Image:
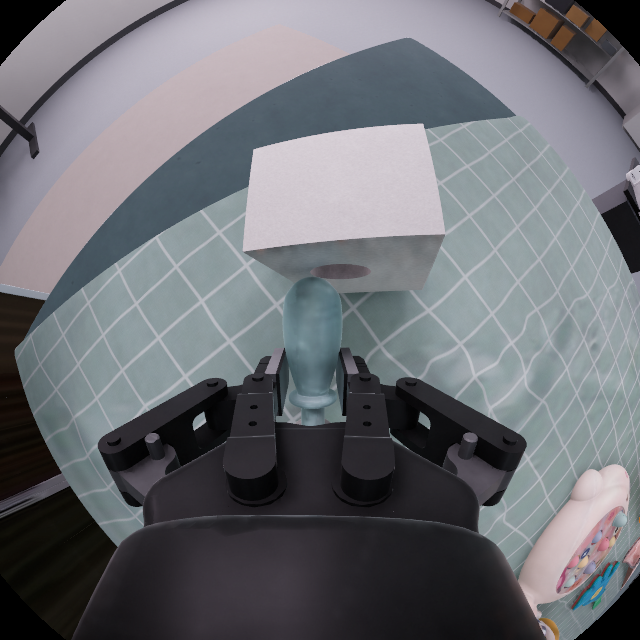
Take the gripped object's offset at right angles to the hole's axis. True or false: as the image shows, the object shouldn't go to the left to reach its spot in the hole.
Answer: True

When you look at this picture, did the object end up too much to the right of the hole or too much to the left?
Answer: left

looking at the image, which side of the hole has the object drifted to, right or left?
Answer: left

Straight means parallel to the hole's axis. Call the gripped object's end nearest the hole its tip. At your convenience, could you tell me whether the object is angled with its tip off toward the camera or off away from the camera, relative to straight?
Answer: Toward

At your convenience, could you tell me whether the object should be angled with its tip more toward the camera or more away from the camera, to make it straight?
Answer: Away
